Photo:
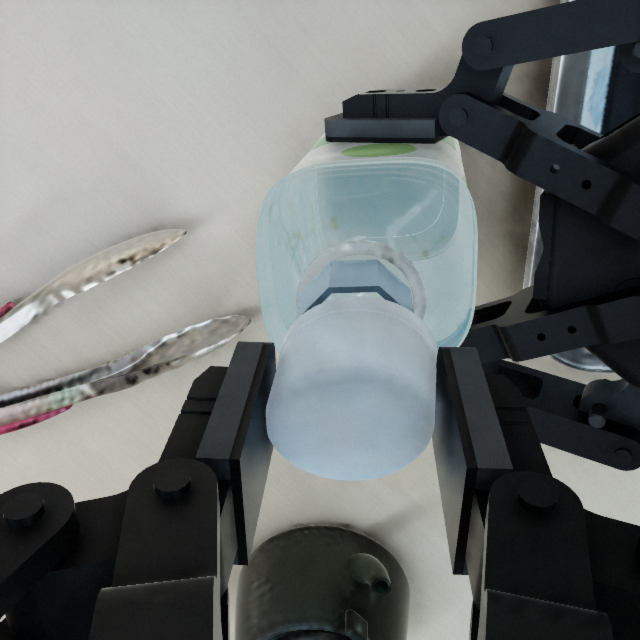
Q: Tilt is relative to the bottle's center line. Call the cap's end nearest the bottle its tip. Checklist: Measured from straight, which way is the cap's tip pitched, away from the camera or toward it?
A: The tip is pitched 15° toward the camera.
